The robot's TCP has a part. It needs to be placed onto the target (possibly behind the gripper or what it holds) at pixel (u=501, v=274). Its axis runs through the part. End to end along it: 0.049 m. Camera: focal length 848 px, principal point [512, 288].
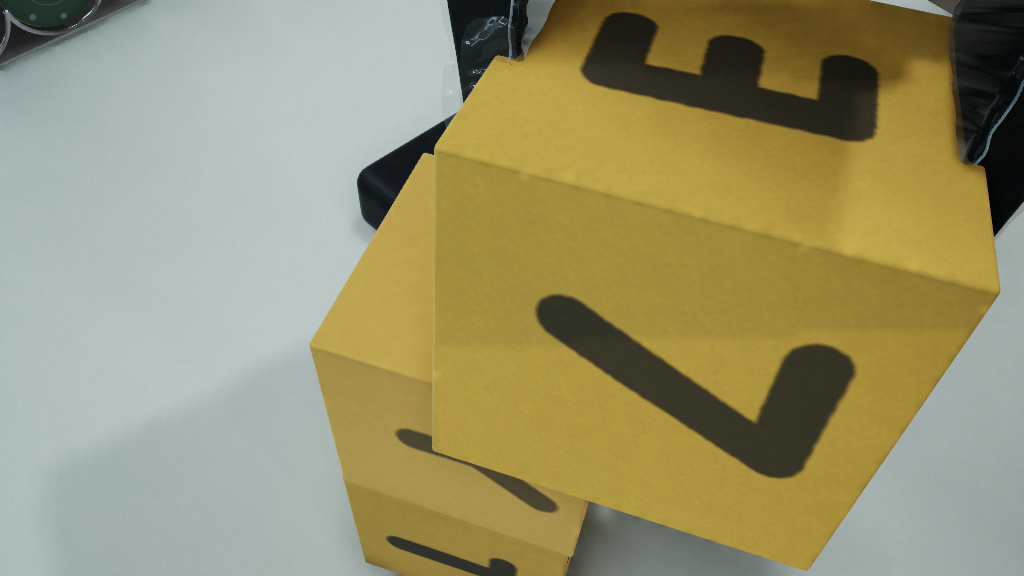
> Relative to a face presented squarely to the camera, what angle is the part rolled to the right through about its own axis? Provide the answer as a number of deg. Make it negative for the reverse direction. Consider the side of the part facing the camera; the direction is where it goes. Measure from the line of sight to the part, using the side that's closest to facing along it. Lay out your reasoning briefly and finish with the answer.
Across its bottom, its midline runs from [491, 322] to [820, 418]
Square to the camera, that would run from [492, 320] to [820, 420]
So it's rolled about 1° to the right
So: 1
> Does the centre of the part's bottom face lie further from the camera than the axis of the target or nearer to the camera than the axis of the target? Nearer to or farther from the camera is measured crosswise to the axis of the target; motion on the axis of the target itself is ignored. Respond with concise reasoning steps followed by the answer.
Bottom at [650, 368], target at [501, 274]
Gap along the axis ≈ 10.2 mm
Pushed straight on, it lands at [639, 405]
Its miss has a component of 107.6 px nearer to the camera
Scale that way ≈ 4.9 px/mm
Offset = 107.6 / 4.9 = 22.0 mm
So: nearer
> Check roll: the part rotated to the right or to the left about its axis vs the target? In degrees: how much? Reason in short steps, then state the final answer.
Across its bottom, its midline runs from [491, 322] to [820, 418]
Matched to the target, that would run from [491, 322] to [820, 418]
So it's rolled about 0°
So: 0°
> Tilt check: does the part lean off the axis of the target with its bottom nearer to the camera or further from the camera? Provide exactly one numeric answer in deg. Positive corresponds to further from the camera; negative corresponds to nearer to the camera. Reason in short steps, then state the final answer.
If it were straight, the part would be seen about 35° from end-on
It's seen about 41° from end-on
Its rear end leans 41 - 35 = 6° further from the camera, so its bottom points nearer to the camera
So: -6
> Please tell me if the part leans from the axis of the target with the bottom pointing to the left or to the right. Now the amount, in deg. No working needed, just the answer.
left, 1°
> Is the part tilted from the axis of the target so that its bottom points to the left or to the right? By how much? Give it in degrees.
left, 1°
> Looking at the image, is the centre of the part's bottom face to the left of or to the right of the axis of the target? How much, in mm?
right, 25.7 mm
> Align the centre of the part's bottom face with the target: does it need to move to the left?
yes
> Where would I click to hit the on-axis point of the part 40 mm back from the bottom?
[716, 145]
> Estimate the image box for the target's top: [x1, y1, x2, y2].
[306, 150, 669, 436]
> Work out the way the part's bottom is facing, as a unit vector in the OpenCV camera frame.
[-0.07, 0.70, 0.71]
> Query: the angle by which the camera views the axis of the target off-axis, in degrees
40°
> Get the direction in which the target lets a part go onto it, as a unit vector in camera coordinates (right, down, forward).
[-0.04, 0.63, 0.78]
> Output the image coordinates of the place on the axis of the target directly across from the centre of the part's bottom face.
[502, 235]
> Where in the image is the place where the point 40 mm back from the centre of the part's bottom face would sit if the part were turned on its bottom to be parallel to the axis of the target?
[710, 167]
